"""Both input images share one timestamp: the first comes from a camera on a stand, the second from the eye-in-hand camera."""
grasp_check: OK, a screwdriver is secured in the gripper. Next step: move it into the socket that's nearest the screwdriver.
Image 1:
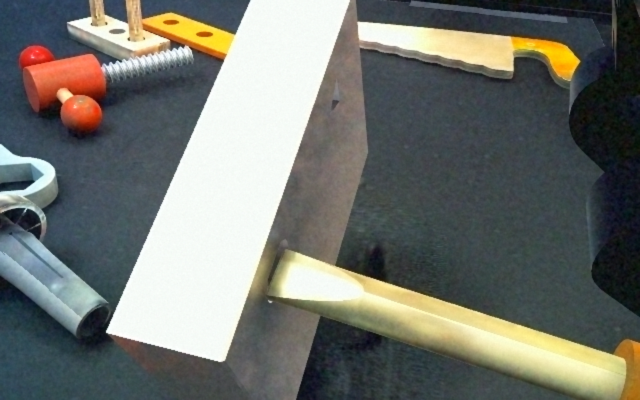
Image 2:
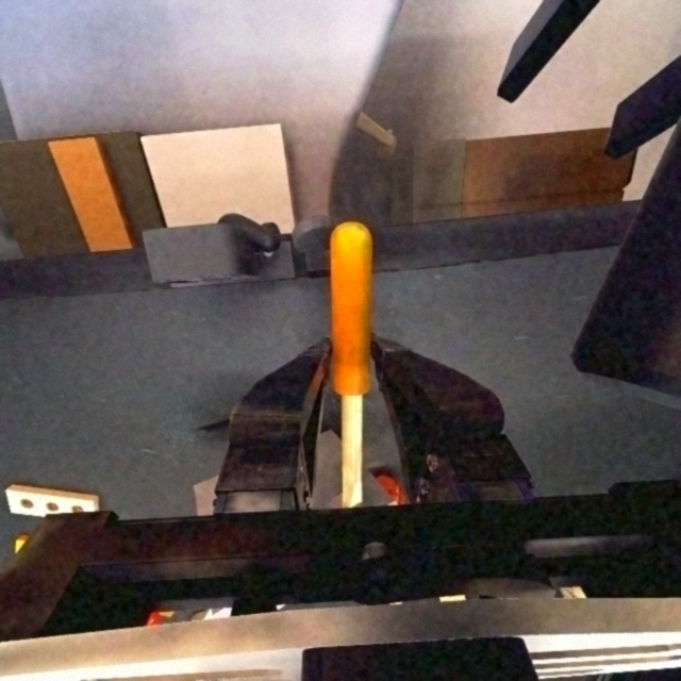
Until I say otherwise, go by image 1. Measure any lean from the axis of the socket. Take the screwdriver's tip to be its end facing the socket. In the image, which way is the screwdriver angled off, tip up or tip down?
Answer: Tip up
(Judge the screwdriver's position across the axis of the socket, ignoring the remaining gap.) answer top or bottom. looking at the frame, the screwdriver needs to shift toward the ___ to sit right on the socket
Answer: top
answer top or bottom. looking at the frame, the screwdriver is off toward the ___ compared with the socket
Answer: bottom
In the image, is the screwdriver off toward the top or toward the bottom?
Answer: Bottom
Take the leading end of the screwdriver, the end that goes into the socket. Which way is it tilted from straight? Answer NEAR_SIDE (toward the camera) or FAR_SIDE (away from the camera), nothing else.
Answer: NEAR_SIDE
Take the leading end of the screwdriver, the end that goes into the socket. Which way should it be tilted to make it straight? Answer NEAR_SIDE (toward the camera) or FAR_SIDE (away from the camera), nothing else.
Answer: FAR_SIDE
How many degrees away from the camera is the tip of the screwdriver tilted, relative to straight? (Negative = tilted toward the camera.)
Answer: -4°
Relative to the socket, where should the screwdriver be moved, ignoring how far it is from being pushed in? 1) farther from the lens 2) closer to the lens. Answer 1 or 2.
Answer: 1
